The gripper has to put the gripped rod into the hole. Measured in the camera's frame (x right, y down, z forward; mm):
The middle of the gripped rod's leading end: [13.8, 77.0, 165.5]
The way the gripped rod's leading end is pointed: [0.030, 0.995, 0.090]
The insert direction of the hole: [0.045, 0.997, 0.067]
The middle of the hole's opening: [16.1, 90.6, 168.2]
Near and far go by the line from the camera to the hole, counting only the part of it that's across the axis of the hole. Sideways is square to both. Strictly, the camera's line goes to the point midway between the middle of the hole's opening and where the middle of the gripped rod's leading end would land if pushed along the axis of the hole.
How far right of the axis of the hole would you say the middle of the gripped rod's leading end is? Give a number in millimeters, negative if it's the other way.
-1.5
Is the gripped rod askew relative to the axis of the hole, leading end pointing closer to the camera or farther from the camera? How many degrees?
Farther, 1.3 degrees
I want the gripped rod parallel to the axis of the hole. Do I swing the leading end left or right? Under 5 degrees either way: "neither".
neither
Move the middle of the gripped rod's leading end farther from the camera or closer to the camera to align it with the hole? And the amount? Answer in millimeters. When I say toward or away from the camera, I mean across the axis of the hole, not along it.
Farther, 1.9 mm
